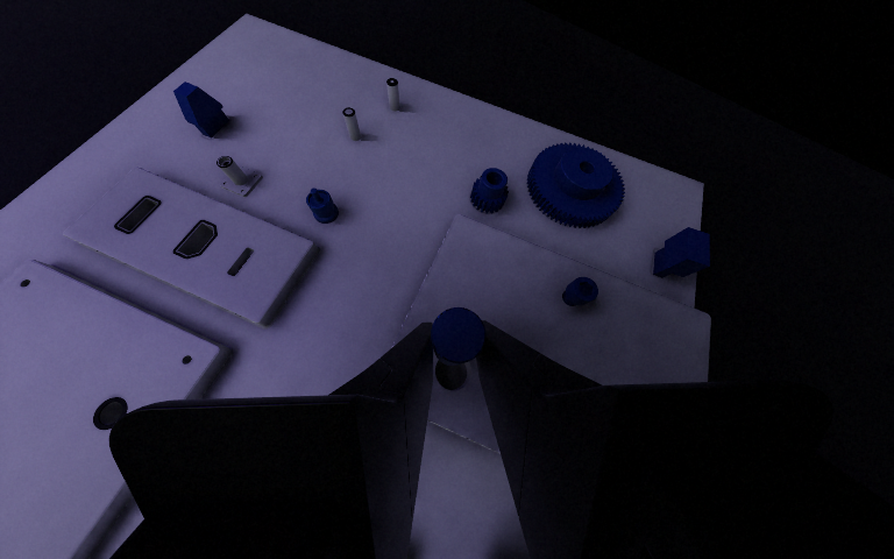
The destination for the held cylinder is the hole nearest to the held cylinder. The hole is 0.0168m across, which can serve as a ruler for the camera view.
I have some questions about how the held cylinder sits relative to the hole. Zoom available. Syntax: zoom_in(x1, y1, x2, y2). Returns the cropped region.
zoom_in(380, 300, 520, 440)
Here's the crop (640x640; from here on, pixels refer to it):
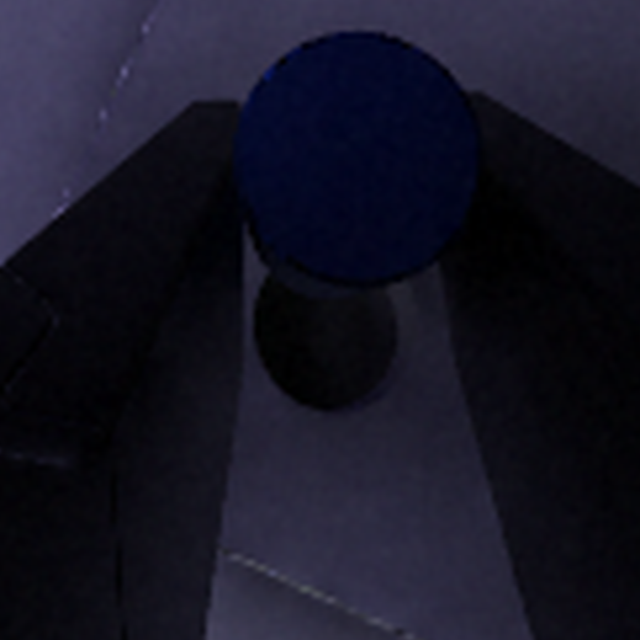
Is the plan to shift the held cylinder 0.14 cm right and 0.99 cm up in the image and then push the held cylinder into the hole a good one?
Not yet. That move goes the wrong way. Tilt the held cylinder's rear end 3° right and 3° up in the image, pivoting on its leading end. Move the held cylinder 0.14 cm right and 0.99 cm down in the image. Then push it straight in.
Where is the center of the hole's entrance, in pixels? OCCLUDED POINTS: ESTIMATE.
(336, 322)
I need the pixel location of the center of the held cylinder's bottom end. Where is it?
(328, 214)
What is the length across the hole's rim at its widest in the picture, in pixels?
173 px
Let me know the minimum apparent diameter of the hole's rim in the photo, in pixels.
162 px
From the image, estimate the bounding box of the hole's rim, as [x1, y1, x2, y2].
[254, 238, 417, 411]
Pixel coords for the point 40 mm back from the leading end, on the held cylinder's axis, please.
(351, 170)
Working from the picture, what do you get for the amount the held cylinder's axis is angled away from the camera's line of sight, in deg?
5°
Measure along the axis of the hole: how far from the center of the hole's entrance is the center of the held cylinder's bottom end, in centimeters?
Hard to tell when looking along the axis: probably 0.00 to 1.00 cm. A look from the side would settle it.
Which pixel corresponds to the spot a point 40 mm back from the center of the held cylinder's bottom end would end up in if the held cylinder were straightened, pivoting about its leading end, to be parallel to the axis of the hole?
(382, 143)
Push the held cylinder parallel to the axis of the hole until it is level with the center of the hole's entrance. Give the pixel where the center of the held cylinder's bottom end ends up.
(322, 222)
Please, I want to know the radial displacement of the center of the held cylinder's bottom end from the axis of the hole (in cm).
1.00 cm
